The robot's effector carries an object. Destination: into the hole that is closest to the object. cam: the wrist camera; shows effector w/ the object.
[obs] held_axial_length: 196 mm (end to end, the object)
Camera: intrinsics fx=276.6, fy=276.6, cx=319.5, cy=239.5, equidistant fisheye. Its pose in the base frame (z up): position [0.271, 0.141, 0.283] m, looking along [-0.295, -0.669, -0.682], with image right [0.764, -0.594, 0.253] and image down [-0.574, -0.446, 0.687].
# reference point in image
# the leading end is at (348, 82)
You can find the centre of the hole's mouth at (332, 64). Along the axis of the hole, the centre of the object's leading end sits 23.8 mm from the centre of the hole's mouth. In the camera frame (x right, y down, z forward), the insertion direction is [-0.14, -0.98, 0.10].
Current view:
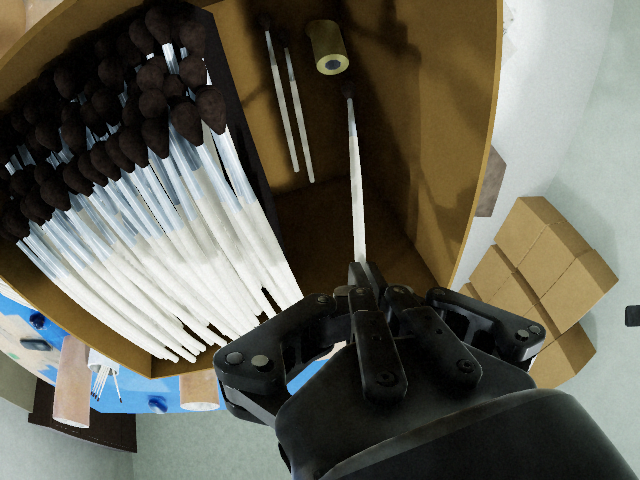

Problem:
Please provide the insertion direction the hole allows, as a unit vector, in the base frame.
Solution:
[0.43, 0.45, -0.78]

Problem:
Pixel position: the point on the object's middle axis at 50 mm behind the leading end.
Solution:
(352, 129)

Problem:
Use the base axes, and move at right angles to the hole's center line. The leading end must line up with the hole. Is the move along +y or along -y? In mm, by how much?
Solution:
+y, 4 mm

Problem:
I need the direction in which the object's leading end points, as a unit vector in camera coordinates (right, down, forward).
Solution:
[-0.01, -0.97, 0.22]

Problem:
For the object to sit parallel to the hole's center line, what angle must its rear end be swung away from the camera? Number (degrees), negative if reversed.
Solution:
8

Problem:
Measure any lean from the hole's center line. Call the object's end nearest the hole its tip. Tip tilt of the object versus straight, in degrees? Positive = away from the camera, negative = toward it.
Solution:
+8°

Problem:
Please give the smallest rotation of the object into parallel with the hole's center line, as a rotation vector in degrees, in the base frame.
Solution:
[8, 2, 6]

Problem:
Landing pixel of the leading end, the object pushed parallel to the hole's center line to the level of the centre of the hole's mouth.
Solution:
(342, 63)
